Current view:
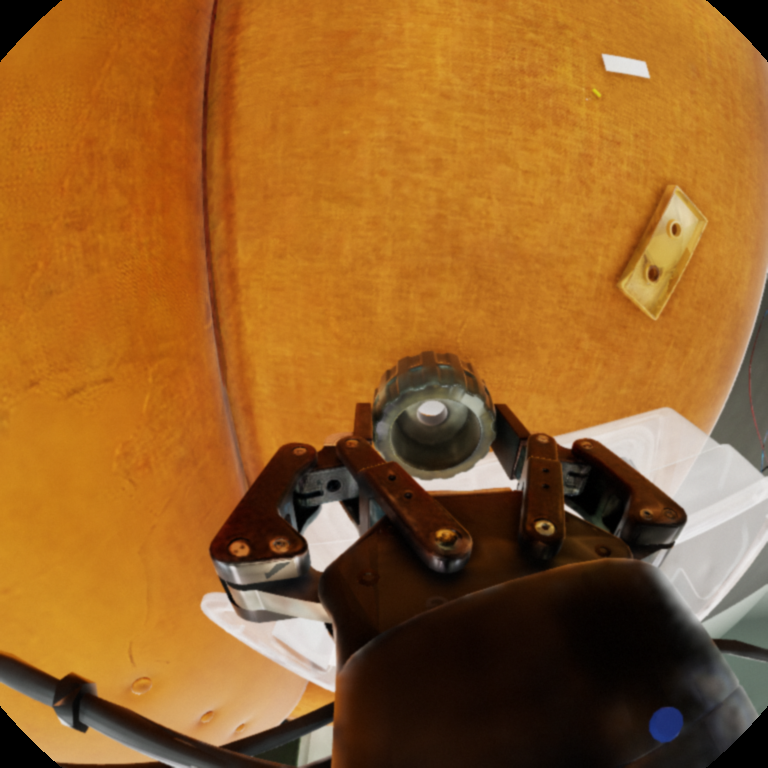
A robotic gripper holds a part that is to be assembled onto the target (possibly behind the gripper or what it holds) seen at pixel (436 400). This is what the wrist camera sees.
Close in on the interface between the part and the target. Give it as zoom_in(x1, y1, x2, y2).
zoom_in(350, 320, 540, 510)
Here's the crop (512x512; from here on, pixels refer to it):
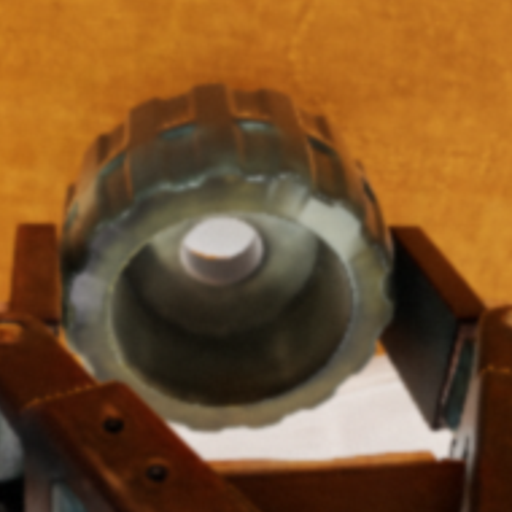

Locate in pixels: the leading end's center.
(218, 224)

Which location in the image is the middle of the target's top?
(231, 216)

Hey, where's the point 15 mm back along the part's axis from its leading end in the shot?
(224, 268)

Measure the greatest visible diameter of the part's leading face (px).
309

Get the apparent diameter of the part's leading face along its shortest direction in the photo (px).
262

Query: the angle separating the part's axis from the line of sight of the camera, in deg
32

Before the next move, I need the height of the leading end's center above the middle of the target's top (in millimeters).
6.3

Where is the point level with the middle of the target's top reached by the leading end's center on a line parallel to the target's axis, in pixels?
(215, 207)

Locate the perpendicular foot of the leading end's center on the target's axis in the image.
(235, 232)

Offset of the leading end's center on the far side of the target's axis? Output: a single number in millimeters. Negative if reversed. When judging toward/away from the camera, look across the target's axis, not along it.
-2.6

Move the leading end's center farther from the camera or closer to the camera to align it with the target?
farther
